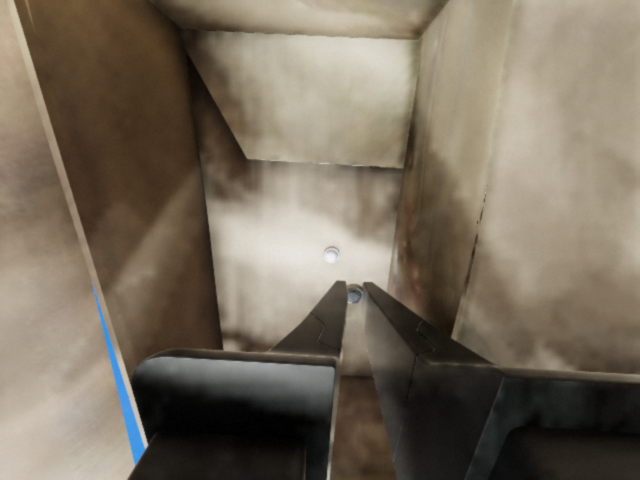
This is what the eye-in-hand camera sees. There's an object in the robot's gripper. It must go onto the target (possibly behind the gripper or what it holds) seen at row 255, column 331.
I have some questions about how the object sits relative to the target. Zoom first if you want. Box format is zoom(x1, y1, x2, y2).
zoom(300, 230, 400, 330)
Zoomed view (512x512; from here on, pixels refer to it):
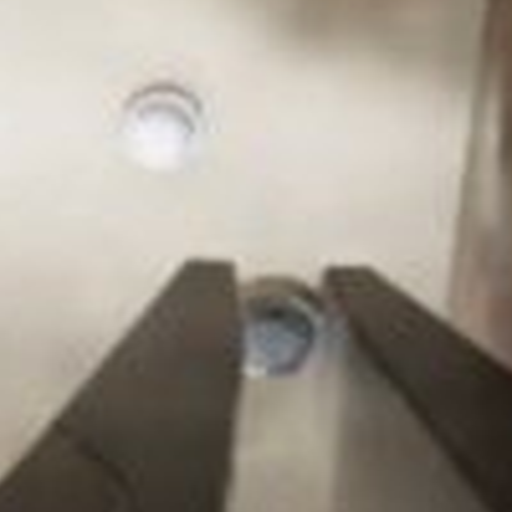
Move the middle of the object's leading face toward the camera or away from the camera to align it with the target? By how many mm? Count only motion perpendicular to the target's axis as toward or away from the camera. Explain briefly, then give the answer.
Leading end at [271, 315], target at [162, 133]
Gap along the axis ≈ 28.4 mm
Pushed straight on, it lands at [241, 174]
Its miss has a component of 52.4 px away from the camera
Scale that way ≈ 8.75 px/mm
Offset = 52.4 / 8.75 = 6.0 mm
Answer: toward, 6.0 mm
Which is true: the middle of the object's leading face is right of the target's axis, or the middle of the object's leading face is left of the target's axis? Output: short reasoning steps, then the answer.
Leading end at [271, 315], target at [162, 133]
Gap along the axis ≈ 28.4 mm
Pushed straight on, it lands at [241, 174]
Its miss has a component of 72.7 px right
Scale that way ≈ 9.55 px/mm
Offset = 72.7 / 9.55 = 7.6 mm
Answer: right
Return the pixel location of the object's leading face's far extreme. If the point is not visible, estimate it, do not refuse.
[277, 357]
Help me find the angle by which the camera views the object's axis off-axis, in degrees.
36 deg
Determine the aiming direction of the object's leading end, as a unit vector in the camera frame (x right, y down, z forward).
[0.04, -0.42, 0.91]
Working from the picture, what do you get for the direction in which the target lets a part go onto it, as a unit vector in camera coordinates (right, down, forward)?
[0.01, -0.33, 0.94]
